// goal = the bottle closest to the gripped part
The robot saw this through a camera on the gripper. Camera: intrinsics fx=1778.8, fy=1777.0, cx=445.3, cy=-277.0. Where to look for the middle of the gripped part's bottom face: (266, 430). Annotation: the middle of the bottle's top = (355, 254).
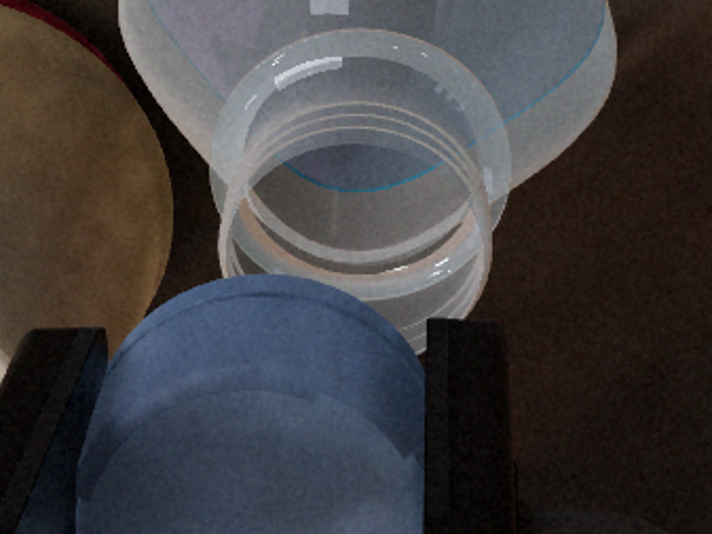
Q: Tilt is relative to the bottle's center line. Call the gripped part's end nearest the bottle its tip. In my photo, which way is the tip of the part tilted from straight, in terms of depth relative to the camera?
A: Away from the camera
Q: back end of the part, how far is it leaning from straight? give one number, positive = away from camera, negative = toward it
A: -6°
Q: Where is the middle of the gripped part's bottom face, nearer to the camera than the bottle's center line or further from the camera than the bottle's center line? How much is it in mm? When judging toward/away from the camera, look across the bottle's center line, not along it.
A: 7.3 mm further
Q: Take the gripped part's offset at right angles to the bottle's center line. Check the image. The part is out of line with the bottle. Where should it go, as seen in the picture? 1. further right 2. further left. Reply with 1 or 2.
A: 1
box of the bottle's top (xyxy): [218, 132, 491, 371]
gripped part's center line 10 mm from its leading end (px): (257, 498)
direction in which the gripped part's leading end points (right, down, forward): [-0.02, -0.19, 0.98]
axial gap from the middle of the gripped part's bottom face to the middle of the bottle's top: 17.4 mm
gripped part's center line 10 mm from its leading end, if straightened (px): (256, 509)
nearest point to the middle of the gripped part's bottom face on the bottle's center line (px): (348, 366)
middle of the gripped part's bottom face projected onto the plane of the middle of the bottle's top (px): (281, 313)
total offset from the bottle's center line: 9.9 mm
